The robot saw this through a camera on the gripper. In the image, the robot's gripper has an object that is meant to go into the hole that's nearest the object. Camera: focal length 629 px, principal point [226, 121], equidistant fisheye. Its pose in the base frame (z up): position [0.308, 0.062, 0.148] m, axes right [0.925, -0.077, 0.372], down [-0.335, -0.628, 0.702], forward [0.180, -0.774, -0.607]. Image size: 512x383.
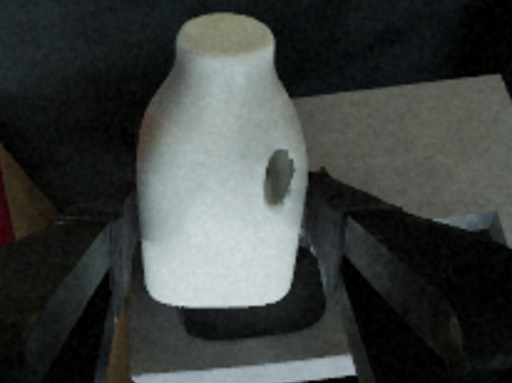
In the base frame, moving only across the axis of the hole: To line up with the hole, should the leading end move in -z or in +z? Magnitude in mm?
+z, 2.8 mm
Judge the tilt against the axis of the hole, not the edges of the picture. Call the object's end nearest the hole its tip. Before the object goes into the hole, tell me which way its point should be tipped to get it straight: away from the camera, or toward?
Away
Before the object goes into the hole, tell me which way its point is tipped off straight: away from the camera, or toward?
Toward
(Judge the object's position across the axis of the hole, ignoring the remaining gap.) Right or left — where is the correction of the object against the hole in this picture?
Right
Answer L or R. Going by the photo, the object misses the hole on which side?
L
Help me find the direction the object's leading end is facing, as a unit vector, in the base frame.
[-0.19, -0.96, 0.20]
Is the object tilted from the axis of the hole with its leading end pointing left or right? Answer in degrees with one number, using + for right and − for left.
-12
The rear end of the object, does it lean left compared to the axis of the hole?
no
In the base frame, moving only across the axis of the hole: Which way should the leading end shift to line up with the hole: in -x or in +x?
+x
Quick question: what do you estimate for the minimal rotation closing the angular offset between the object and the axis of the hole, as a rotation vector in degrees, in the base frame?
[11, 1, 14]
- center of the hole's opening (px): [249, 282]
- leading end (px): [217, 265]
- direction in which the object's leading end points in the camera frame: [-0.03, 0.81, 0.59]
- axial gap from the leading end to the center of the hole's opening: 12.6 mm
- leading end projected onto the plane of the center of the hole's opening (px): [223, 283]
